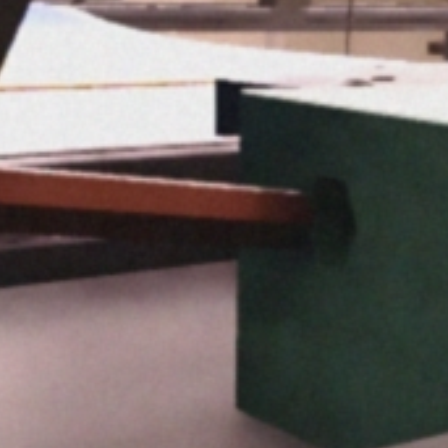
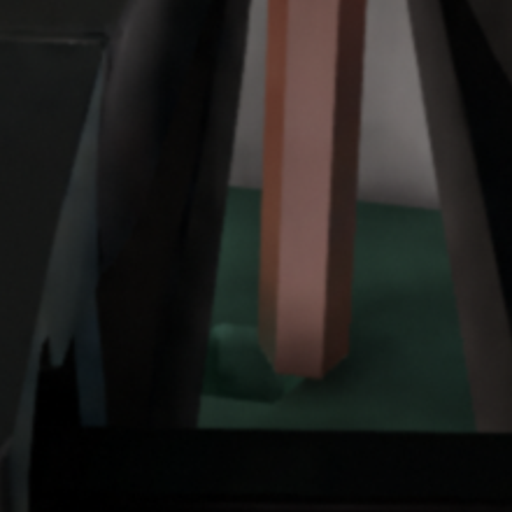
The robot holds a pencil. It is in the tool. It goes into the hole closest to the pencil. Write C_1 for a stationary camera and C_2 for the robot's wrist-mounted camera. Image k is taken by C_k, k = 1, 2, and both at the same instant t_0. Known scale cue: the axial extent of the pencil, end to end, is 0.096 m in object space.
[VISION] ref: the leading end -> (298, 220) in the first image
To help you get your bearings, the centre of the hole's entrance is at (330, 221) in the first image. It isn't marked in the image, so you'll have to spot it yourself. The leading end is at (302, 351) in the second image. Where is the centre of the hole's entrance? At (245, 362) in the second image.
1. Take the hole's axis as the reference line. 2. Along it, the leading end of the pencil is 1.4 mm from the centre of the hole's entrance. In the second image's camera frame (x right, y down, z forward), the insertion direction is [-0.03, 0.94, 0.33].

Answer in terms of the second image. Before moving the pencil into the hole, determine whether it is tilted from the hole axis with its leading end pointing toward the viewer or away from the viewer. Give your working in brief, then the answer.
If it were straight, the pencil would be seen about 55° from end-on
It's seen about 48° from end-on
Its tail end leans 55 - 48 = 7° toward the viewer, so its leading end points away from the viewer
Final answer: Away
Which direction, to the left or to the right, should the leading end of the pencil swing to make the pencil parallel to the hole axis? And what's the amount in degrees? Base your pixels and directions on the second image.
0°
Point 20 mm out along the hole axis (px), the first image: (159, 235)
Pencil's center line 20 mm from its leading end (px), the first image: (129, 208)
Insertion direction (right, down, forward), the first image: [0.80, -0.04, 0.60]
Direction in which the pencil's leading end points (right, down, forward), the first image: [0.79, 0.09, 0.60]
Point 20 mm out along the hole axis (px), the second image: (256, 133)
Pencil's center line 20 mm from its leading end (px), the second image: (312, 140)
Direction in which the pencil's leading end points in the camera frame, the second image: [-0.01, 0.89, 0.45]
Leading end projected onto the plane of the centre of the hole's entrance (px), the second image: (301, 367)
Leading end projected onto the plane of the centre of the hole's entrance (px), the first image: (309, 219)
